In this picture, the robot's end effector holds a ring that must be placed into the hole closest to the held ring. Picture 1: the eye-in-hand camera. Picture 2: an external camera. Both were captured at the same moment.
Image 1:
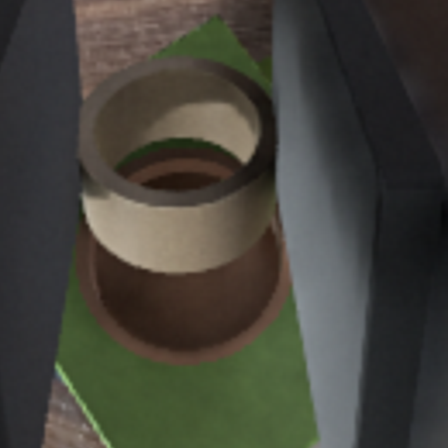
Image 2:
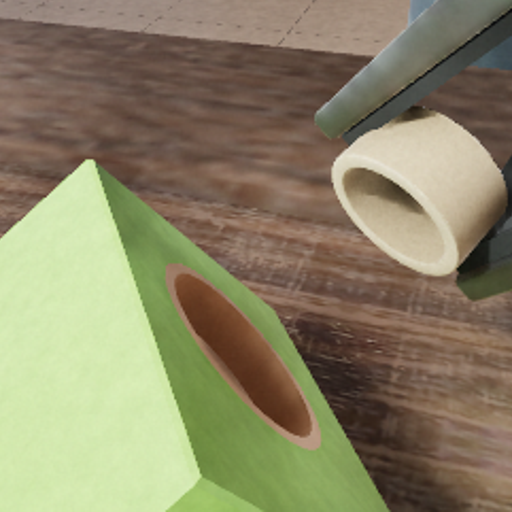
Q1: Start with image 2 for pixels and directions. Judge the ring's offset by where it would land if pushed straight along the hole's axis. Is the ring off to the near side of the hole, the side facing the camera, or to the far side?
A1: far
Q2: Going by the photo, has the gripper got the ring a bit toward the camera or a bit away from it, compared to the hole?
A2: A bit away from the camera, 2 mm.
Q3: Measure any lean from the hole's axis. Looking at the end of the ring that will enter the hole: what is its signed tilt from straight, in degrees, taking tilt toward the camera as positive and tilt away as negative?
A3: 25°
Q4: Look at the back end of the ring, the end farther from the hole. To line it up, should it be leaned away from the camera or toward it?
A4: Toward it
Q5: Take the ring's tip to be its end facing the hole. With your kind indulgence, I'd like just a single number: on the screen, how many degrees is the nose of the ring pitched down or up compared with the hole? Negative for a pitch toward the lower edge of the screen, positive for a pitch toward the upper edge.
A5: -4°
